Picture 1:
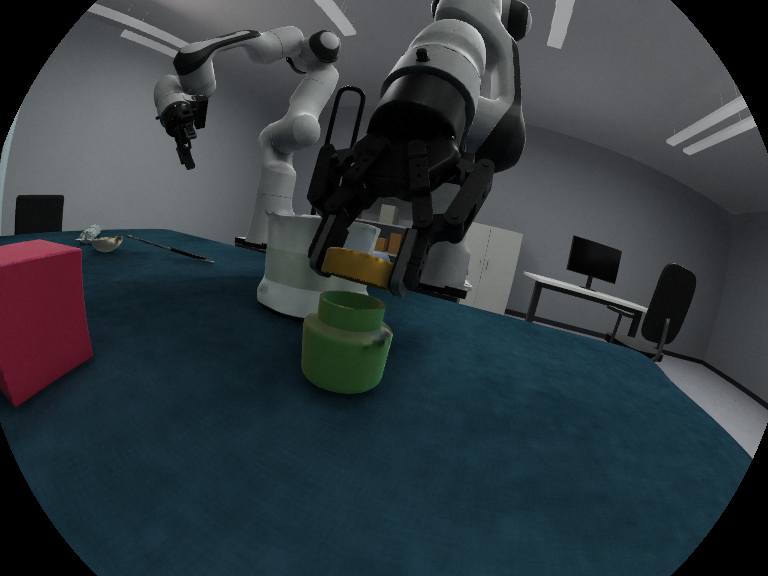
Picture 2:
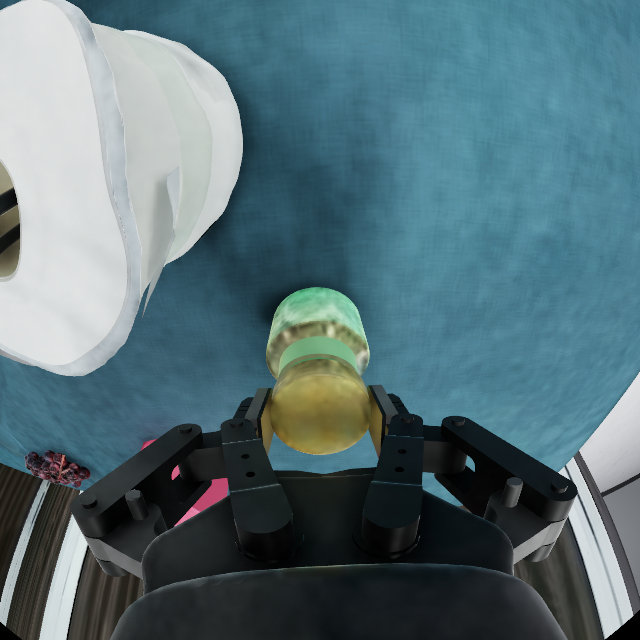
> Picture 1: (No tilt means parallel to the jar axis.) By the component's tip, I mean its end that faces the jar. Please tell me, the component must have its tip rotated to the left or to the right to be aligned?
To the right.
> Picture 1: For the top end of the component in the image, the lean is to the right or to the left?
right
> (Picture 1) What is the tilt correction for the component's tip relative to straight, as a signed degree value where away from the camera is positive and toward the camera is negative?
+14°
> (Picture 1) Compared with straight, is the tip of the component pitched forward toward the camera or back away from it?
The tip is pitched forward toward the camera.
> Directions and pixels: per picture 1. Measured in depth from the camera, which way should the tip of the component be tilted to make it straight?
Away from the camera
